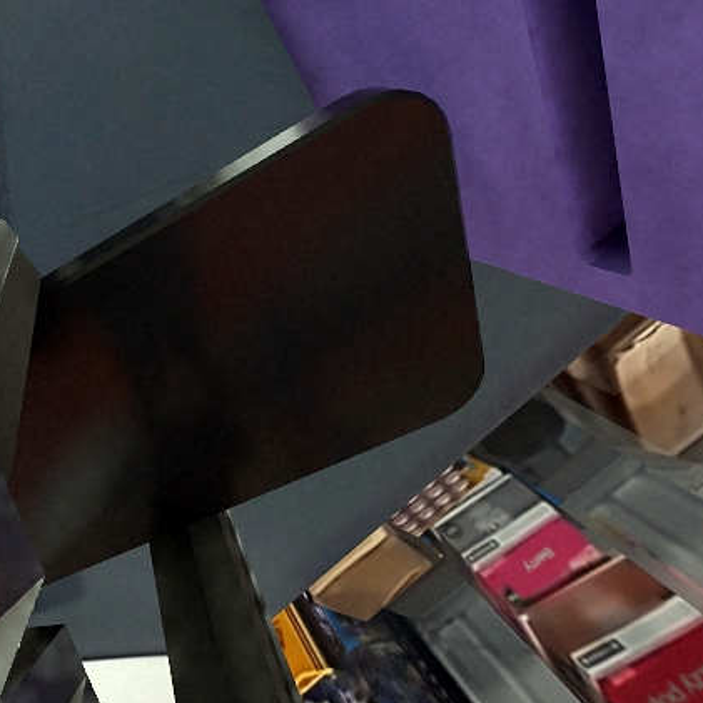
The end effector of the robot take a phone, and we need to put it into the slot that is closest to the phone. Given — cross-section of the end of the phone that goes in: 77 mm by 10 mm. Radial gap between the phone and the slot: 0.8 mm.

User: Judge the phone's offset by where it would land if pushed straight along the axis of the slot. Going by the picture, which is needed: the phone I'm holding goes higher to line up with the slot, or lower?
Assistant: higher
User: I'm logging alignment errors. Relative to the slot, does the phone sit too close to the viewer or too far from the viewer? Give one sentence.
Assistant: It sits too close to the viewer.
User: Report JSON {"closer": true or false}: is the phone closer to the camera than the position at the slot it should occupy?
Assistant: {"closer": true}
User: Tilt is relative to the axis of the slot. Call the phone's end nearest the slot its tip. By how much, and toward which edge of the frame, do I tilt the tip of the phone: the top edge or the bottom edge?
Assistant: 15.0° toward the top edge
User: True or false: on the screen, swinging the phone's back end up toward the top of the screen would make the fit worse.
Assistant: True
